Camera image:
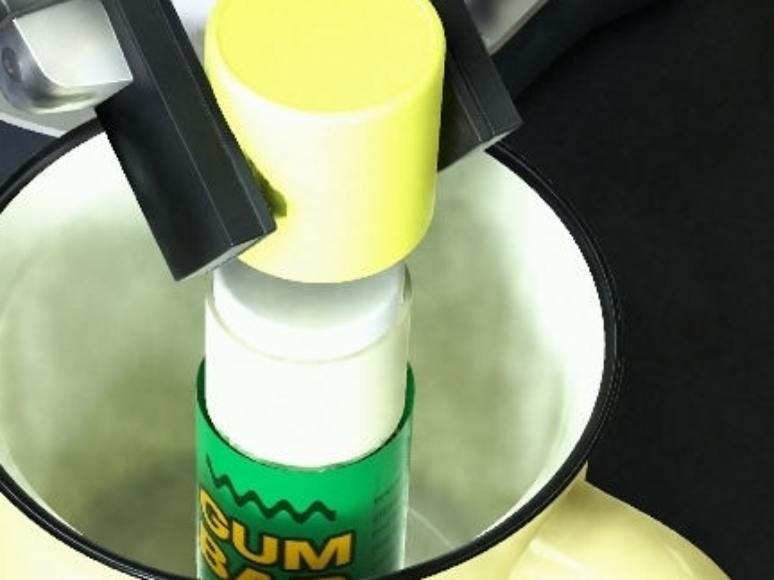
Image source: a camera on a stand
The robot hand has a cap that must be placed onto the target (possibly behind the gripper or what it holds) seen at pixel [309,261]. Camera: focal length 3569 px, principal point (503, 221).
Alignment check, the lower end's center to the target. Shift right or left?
left

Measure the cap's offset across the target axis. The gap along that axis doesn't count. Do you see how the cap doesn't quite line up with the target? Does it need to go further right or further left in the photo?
It needs to go further left.

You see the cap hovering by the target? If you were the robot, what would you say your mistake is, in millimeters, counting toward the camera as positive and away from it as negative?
-6.5 mm

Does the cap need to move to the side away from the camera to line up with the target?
No

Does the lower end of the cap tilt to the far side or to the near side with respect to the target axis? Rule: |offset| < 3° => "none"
none

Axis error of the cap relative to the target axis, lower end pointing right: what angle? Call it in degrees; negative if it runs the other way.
-1

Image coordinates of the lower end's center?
(318, 197)

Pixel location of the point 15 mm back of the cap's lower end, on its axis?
(322, 116)

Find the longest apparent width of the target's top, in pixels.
191

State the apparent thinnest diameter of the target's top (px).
141

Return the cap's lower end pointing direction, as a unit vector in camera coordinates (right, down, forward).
[-0.07, 0.68, 0.73]

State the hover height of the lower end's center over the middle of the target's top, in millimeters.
5.2

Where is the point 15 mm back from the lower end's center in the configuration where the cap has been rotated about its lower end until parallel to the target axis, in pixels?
(320, 116)

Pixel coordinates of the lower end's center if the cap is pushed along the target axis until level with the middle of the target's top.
(317, 224)
